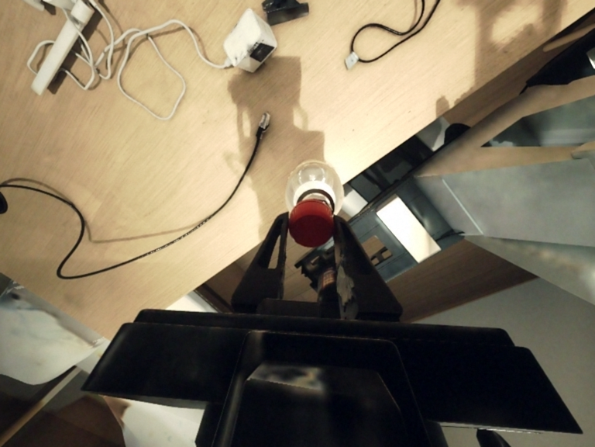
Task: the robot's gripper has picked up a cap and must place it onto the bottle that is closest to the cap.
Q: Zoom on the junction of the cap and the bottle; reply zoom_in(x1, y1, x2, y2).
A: zoom_in(260, 160, 360, 260)
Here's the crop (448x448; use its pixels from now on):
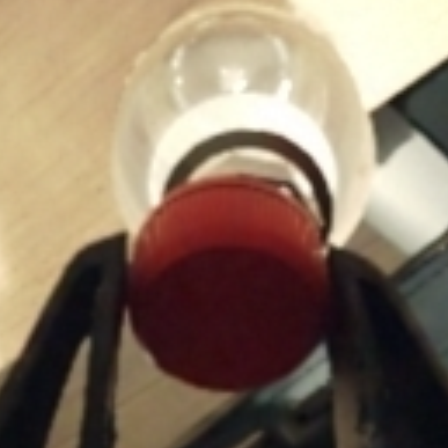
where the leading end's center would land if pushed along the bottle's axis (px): (226, 246)
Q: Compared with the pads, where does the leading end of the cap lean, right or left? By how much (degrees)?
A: 1° right
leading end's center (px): (226, 260)
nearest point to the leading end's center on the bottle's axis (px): (249, 257)
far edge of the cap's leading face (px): (231, 335)
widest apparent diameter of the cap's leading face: 190 px
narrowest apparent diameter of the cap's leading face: 160 px
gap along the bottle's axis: 7 mm
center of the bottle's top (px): (248, 243)
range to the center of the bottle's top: 13.2 cm
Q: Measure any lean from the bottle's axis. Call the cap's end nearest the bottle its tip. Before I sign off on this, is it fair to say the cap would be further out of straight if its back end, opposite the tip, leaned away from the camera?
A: Yes
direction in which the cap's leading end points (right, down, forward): [0.05, -0.56, 0.83]
